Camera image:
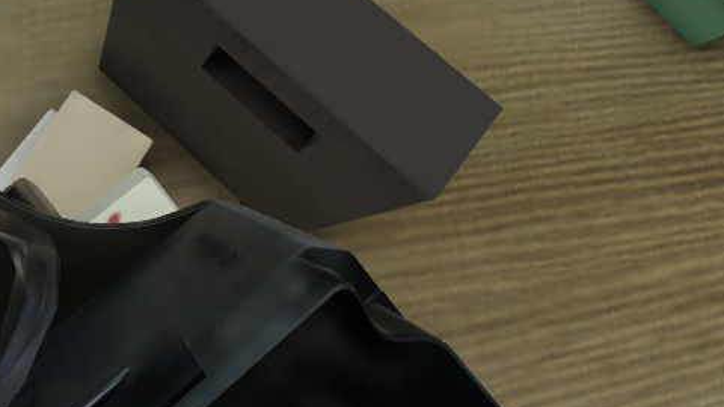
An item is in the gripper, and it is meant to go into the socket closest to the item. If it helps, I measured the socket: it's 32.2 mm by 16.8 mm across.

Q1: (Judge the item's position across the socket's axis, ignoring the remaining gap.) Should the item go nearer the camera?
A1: No
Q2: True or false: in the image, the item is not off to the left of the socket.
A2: True
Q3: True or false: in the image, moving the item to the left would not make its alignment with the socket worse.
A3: True
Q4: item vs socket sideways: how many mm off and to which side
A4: 6.2 mm, right
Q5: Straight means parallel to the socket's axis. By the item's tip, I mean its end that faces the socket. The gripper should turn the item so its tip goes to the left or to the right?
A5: So the tip goes to the left.
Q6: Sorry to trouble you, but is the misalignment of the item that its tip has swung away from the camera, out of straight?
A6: No
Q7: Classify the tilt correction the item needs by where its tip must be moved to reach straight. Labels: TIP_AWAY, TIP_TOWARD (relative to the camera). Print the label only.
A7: TIP_AWAY
